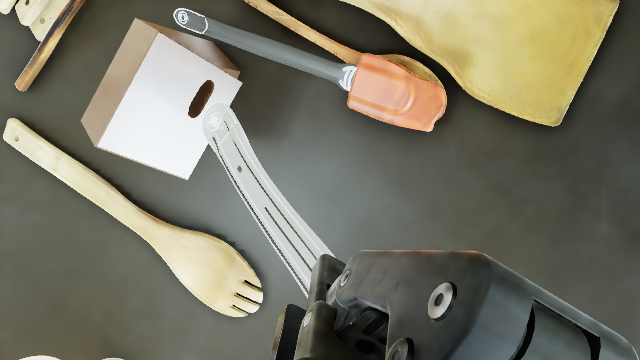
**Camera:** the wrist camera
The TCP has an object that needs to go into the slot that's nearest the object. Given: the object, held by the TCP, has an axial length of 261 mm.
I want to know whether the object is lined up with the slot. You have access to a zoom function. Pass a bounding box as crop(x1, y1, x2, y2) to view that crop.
crop(150, 70, 310, 230)
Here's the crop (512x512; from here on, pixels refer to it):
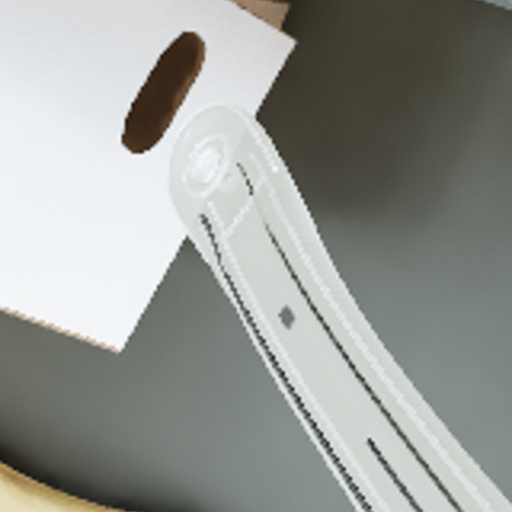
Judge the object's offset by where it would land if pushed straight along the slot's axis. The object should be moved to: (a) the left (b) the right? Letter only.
a
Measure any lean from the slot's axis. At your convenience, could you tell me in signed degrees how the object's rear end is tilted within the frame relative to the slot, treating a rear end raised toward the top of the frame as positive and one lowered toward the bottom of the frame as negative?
-10°
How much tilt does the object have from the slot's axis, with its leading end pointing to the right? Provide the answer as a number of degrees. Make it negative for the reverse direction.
5
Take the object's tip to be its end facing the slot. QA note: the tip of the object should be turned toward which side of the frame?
Left
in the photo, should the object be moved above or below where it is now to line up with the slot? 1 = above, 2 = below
1
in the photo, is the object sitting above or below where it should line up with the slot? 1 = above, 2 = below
2
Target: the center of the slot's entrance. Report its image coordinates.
(163, 93)
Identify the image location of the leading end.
(190, 128)
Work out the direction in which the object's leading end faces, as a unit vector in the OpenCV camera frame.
[-0.48, -0.59, 0.65]
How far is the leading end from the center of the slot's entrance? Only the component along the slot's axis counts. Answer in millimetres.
4.2 mm
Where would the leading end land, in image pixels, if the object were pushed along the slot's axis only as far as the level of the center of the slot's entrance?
(181, 121)
